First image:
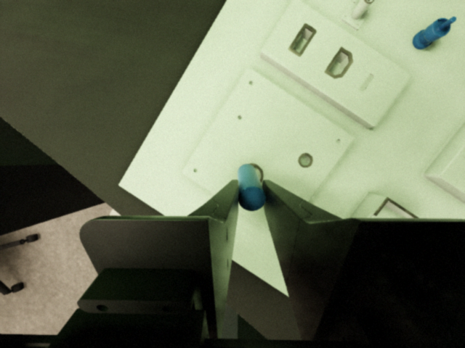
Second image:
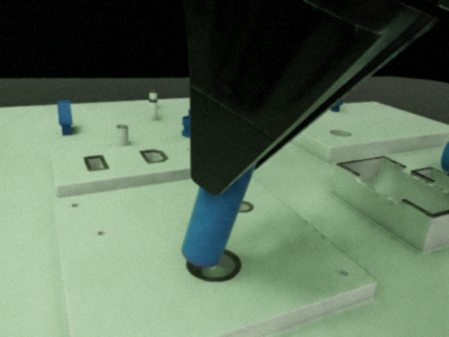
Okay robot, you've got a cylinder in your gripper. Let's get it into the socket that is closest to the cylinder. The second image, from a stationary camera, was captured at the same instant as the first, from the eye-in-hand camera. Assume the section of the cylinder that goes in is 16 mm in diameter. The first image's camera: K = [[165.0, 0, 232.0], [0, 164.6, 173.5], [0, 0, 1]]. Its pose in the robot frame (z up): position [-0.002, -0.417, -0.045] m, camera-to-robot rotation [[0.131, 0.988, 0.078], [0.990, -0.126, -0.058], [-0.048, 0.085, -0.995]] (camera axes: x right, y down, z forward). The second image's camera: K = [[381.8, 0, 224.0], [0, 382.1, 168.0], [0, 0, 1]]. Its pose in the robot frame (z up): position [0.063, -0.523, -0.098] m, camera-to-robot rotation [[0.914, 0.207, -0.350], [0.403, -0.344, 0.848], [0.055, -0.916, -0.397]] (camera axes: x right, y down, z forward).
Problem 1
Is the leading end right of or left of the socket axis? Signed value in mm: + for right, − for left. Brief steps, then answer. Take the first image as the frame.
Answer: Leading end at x=246, y=172, socket at x=251, y=175
Gap along the axis ≈ 6.1 mm
Pushed straight in, it lands at x=246, y=172
Its miss has a component of 4.8 px left
Scale that way ≈ 1.12 px/mm
Offset = 4.8 / 1.12 = 4.3 mm
Answer: -4.3
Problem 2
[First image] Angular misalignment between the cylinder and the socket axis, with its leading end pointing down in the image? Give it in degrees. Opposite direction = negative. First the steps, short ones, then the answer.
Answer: Leading end at x=246, y=172
30 mm back along its center line: x=249, y=186
If it were straight, that would be at x=248, y=176
The difference has a component of 10.2 px down in the image
At about 1.45 px/mm, that's 10.2 / 1.45 = 7.0 mm
Its rear end leans asin(7.0 / 30) = 13° that way, so its leading end points up in the image
Answer: -13
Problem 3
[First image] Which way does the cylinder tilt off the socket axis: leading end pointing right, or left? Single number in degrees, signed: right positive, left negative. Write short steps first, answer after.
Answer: Leading end at x=246, y=172
30 mm back along its center line: x=249, y=186
If it were straight, that would be at x=248, y=176
The difference has a component of 1.2 px right
At about 1.47 px/mm, that's 1.2 / 1.47 = 0.8 mm
Its rear end leans asin(0.8 / 30) = 2° that way, so its leading end points left
Answer: -2
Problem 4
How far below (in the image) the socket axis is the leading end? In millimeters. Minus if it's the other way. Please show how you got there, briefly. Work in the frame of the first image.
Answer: Leading end at x=246, y=172, socket at x=251, y=175
Gap along the axis ≈ 6.1 mm
Pushed straight in, it lands at x=246, y=172
Its miss has a component of 3.7 px up in the image
Scale that way ≈ 1.11 px/mm
Offset = 3.7 / 1.11 = 3.3 mm
Answer: -3.3
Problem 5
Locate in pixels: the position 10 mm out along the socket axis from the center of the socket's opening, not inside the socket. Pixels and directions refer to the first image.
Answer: x=252, y=177
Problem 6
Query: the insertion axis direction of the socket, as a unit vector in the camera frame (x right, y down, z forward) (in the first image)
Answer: [0.05, -0.08, 1.00]
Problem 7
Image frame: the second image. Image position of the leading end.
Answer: x=201, y=253
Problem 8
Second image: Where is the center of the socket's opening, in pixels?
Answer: x=214, y=263
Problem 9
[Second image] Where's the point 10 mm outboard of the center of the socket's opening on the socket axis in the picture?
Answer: x=215, y=242
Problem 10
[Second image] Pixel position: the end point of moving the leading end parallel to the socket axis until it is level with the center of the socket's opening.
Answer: x=200, y=265
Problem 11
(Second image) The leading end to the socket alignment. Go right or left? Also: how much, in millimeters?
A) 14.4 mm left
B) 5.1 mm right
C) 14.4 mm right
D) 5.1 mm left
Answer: B
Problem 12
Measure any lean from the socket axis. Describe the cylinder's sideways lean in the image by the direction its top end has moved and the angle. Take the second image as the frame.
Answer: Right, 12°
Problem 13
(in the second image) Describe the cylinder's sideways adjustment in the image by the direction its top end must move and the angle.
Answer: Left, 12°
